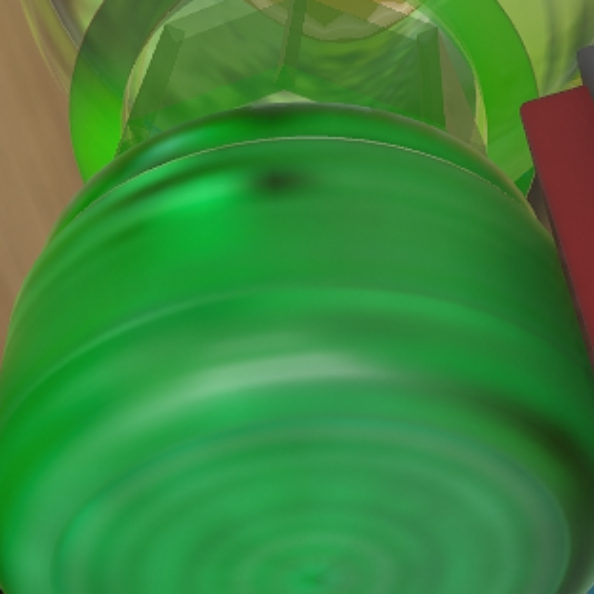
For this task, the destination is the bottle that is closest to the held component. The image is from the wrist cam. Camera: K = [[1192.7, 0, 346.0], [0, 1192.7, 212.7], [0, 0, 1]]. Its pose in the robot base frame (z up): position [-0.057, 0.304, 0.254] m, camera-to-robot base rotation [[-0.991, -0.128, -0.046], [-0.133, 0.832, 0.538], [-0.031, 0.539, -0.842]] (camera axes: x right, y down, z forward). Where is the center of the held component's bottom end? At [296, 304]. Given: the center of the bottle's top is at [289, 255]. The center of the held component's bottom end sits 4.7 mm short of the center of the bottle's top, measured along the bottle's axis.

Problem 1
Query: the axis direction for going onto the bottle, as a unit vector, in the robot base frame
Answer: [0.00, 0.00, -1.00]
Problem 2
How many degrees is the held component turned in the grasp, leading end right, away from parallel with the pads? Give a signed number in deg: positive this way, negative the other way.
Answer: 0
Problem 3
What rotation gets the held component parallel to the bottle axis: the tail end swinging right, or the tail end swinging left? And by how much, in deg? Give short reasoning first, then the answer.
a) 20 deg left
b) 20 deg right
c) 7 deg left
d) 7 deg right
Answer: Leading end at [296, 304]
10 mm back along its center line: [305, 450]
If it were straight, that would be at [282, 429]
The difference has a component of 25.7 px right
At about 20.58 px/mm, that's 25.7 / 20.58 = 1.2 mm
Its tail end leans asin(1.2 / 10) = 7° that way, so its leading end points left
=> c
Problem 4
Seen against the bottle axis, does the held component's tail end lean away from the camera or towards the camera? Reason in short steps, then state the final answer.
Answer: If it were straight, the held component would be seen about 37° from end-on
It's seen about 46° from end-on
Its tail end leans 46 - 37 = 9° away from the camera, so its leading end points towards the camera
=> Away
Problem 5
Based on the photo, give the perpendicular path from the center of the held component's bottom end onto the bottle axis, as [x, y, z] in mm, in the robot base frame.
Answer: [0.7, 0.1, 0.0]
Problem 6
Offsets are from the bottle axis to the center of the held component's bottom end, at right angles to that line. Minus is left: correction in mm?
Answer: -0.7 mm
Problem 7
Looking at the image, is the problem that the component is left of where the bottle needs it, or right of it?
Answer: It's right of it.
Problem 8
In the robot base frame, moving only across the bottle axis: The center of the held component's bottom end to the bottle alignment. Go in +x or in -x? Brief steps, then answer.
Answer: Move right ≈ -0.7 mm, along [-1.00, -0.01, 0.00]
Move away from the camera ≈ 0.1 mm, along [-0.01, 1.00, 0.00]
x: -0.7 × -1.0 + 0.1 × -0.01 = 0.7 mm
=> +x
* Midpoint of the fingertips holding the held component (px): [284, 385]
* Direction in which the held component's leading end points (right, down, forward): [-0.08, -0.66, 0.75]
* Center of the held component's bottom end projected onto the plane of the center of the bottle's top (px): [301, 255]
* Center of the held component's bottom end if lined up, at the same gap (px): [283, 304]
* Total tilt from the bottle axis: 11 deg
